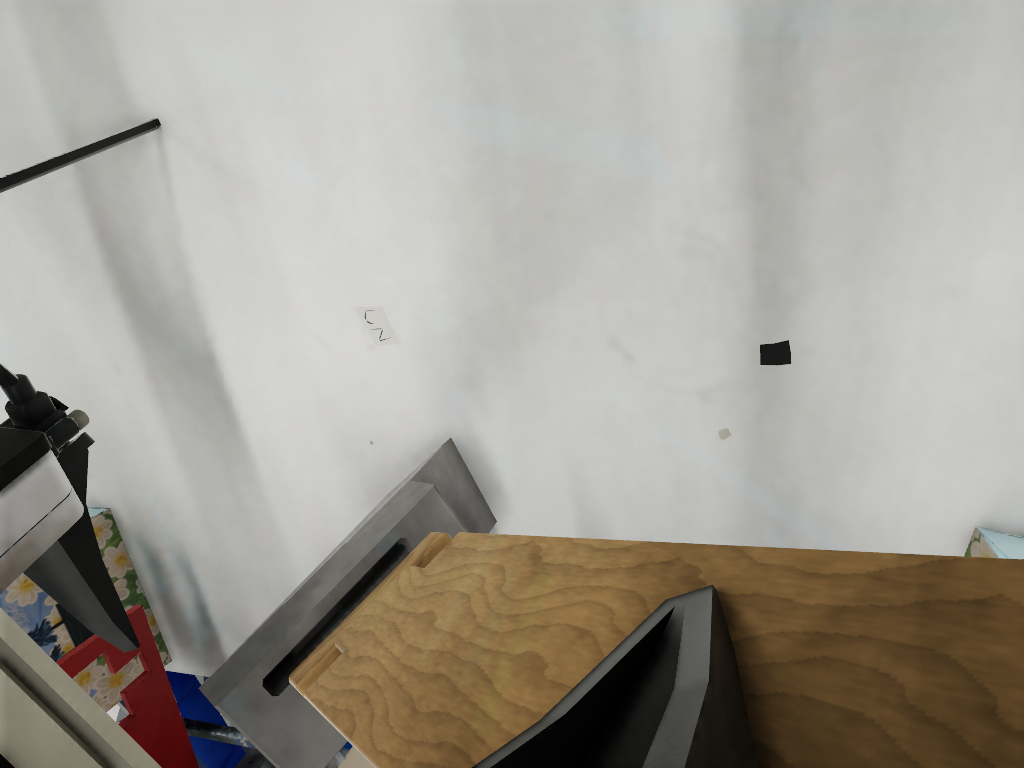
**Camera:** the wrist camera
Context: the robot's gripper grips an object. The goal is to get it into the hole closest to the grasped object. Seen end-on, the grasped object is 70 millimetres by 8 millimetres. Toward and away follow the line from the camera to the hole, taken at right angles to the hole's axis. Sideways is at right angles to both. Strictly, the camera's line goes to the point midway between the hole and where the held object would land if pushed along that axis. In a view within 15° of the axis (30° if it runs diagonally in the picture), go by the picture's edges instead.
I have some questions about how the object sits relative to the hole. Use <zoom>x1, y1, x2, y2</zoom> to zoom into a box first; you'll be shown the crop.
<zoom>130, 158, 740, 768</zoom>
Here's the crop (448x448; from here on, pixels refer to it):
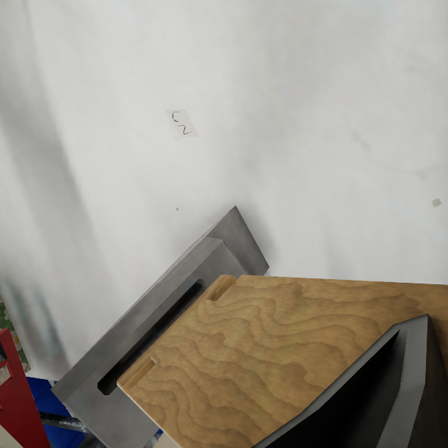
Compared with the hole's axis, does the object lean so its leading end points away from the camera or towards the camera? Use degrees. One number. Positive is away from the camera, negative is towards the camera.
11
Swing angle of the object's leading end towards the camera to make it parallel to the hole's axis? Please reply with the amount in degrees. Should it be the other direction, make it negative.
11
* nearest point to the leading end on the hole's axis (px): x=168, y=340
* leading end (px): x=176, y=329
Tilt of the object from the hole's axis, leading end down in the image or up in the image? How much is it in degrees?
1 degree down
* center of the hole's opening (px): x=156, y=333
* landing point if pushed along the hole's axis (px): x=163, y=323
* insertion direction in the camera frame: [-0.59, 0.03, 0.80]
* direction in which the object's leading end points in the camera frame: [-0.46, 0.15, 0.88]
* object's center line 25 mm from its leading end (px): x=192, y=336
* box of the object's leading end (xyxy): [113, 272, 231, 394]
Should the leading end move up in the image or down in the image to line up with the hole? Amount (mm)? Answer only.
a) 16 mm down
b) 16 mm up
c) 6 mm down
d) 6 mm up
c
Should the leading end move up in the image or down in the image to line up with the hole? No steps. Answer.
down
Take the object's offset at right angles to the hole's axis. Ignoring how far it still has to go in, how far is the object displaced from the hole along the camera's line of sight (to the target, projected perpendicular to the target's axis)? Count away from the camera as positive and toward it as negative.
+1 mm
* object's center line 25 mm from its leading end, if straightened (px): x=201, y=341
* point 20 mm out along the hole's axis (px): x=173, y=343
